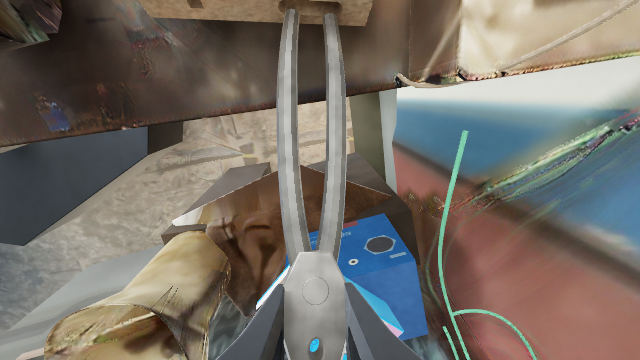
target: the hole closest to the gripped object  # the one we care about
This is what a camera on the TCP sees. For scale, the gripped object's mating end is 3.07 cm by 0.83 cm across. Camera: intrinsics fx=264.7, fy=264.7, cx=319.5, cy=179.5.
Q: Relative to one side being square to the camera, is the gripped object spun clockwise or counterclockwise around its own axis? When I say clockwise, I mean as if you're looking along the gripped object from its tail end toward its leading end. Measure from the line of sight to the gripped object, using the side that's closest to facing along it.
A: clockwise
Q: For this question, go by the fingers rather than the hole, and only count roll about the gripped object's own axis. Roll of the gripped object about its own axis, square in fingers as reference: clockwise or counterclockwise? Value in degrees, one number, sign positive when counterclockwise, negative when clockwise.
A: -7
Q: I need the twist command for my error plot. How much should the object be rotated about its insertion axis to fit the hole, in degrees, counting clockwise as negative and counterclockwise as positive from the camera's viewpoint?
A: 5°
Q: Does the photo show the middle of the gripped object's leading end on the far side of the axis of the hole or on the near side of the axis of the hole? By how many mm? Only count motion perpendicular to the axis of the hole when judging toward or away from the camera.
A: 0 mm
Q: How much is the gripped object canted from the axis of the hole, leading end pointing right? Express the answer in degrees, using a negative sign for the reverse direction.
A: 0
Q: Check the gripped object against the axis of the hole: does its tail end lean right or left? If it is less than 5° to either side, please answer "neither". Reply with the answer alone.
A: neither
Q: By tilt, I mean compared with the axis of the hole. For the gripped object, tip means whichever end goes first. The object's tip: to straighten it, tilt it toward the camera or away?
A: Toward, by 3°.
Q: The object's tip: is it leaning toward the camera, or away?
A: away
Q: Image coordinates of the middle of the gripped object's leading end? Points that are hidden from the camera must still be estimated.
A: (311, 16)
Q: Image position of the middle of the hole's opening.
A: (310, 8)
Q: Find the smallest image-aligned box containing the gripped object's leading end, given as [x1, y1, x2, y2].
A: [284, 8, 336, 23]
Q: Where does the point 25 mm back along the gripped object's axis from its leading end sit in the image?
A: (311, 62)
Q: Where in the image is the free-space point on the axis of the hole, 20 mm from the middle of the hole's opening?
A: (310, 45)
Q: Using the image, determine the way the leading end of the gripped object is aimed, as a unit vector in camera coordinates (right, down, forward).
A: [-0.01, -0.98, 0.21]
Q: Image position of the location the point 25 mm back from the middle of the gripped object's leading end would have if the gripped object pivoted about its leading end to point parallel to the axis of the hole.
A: (311, 63)
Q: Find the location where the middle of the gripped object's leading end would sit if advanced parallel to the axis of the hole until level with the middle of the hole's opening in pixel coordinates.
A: (311, 8)
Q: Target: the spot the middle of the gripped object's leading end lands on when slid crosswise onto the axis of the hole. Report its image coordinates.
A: (310, 16)
